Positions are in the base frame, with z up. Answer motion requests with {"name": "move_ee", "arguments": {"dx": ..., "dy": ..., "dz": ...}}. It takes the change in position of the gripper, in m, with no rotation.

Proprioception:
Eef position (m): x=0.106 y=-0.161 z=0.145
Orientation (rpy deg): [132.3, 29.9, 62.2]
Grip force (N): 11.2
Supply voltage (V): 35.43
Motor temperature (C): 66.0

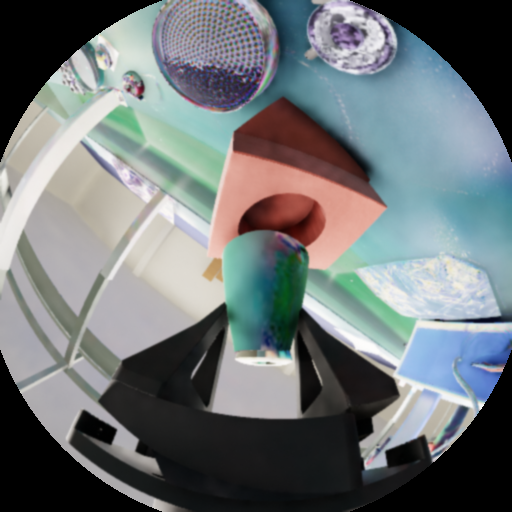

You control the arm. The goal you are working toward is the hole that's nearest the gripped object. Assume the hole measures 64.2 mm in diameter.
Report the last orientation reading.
[132.3, 29.9, 62.2]
